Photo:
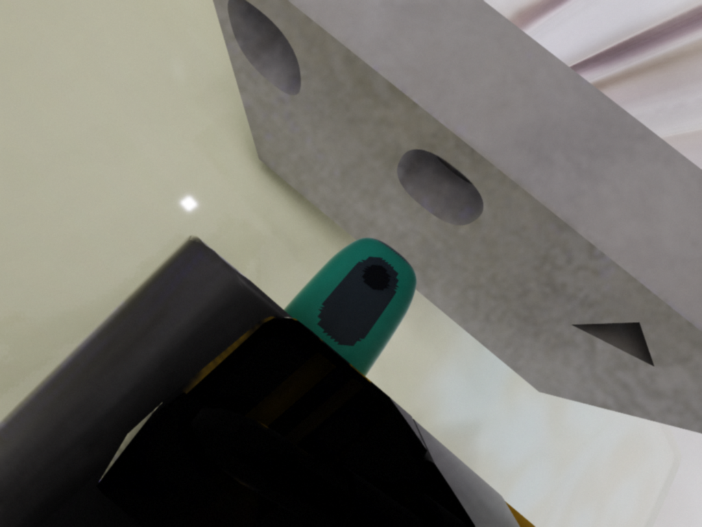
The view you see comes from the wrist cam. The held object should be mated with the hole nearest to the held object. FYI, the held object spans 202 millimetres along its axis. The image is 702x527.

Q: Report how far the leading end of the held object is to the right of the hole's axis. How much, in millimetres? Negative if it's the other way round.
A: 2.0

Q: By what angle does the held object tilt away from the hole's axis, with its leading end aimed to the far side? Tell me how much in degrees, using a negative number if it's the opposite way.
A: 2

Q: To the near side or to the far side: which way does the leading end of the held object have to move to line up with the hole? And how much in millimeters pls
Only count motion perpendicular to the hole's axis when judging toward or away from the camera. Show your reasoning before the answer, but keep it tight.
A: Leading end at [392, 254], hole at [437, 190]
Gap along the axis ≈ 26.2 mm
Pushed straight in, it lands at [439, 197]
Its miss has a component of 4.0 px to the far side
Scale that way ≈ 1.74 px/mm
Offset = 4.0 / 1.74 = 2.3 mm
Answer: 2.3 mm to the near side
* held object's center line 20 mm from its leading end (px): [354, 303]
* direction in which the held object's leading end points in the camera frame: [0.61, -0.74, 0.27]
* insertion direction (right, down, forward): [0.63, -0.74, 0.24]
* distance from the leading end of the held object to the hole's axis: 3.1 mm
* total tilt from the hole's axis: 2°
